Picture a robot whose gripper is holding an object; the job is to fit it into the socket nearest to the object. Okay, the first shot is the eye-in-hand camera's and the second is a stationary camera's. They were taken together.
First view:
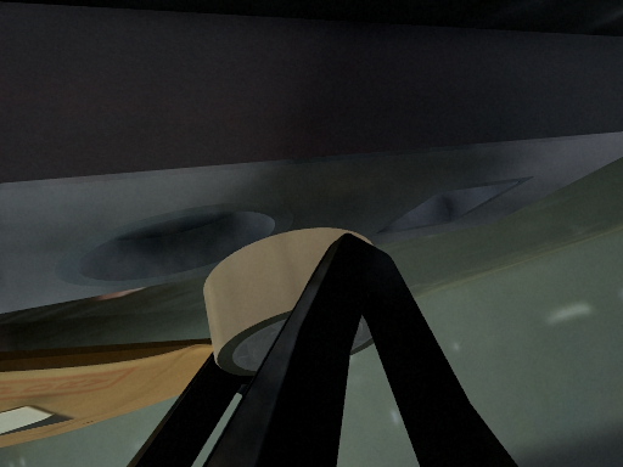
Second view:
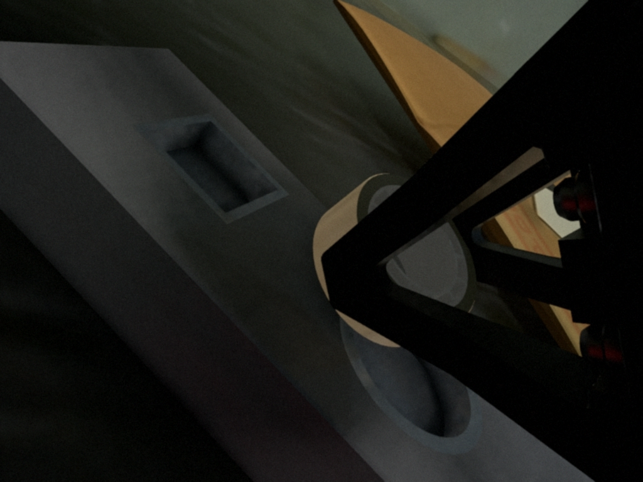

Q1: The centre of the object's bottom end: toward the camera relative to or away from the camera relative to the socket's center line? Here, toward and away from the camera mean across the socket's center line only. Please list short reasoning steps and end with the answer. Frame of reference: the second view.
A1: The second view: leading end at [374, 272], socket at [413, 363]
The first view: leading end at [291, 275], socket at [181, 249]
Let g be the gap along the axis, d the offset away from the second view's camera, and s the offset downward in the second view
s ≈ -25.1 mm
In the second view it looks 6.9 mm out along the axis: 0.87 g + 0.49 d + 0.05 s = 6.9
In the first view it looks 23.5 mm across the axis (right is positive): -0.42 d - 0.91 s = 23.5
Solving: g = 10.3 mm, d = -1.6 mm
Answer: Toward
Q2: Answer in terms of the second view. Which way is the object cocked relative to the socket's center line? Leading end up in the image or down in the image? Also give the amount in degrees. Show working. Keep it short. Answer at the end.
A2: Leading end at [374, 272]
10 mm back along its center line: [400, 256]
If it were straight, that would be at [399, 249]
The difference has a component of 6.8 px down in the image
At about 3.85 px/mm, that's 6.8 / 3.85 = 1.8 mm
Its back end leans asin(1.8 / 10) = 10° that way, so its leading end points up in the image
Answer: Up, 10°
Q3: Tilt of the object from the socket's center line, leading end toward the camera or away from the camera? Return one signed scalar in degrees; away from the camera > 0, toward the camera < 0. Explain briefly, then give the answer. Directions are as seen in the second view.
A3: Leading end at [374, 272]
10 mm back along its center line: [400, 256]
If it were straight, that would be at [399, 249]
The difference has a component of 3.3 px toward the camera
At about 1.55 px/mm, that's 3.3 / 1.55 = 2.1 mm
Its back end leans asin(2.1 / 10) = 12° that way, so its leading end points away from the camera
Answer: 12
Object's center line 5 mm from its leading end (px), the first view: [295, 294]
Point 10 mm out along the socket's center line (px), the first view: [191, 292]
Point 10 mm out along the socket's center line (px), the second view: [439, 342]
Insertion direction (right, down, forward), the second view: [-0.60, 0.64, 0.47]
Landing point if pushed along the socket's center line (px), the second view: [350, 295]
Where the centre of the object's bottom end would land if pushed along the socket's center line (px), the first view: [279, 235]
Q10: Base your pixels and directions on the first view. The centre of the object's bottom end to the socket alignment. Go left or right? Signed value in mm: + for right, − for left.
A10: -22.6
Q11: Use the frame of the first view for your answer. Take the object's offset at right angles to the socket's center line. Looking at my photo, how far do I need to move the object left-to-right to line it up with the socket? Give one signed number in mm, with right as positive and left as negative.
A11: -22.6 mm
